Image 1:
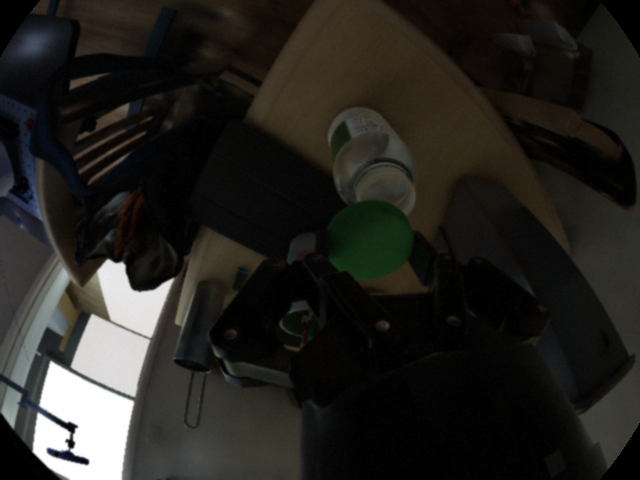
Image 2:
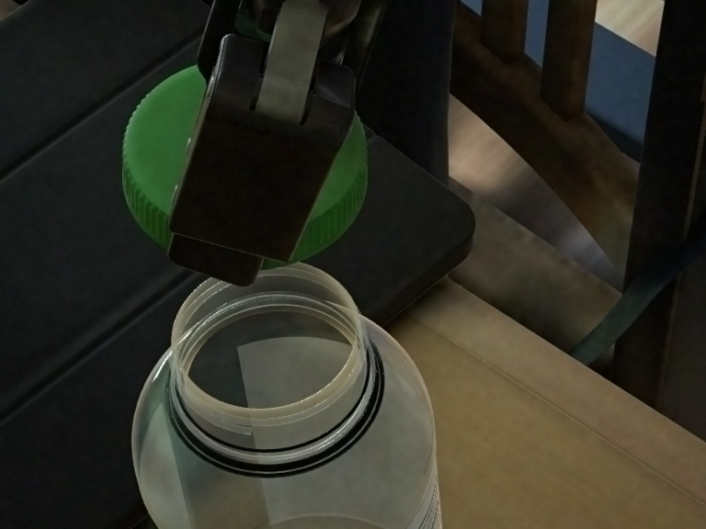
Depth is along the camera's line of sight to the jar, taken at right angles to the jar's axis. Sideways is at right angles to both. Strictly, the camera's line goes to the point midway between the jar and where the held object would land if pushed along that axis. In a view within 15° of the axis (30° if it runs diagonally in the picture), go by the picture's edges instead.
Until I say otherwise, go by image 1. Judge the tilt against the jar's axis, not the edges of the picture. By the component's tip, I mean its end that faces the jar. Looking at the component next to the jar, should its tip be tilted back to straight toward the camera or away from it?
Its tip should be tilted back toward the camera.
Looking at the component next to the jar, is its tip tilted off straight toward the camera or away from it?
Its tip is tilted off away from the camera.
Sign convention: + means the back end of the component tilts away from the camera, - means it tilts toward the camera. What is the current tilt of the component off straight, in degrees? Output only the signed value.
-6
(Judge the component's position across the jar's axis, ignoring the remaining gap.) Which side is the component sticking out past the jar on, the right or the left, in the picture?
left
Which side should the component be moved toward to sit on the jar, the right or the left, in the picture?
right
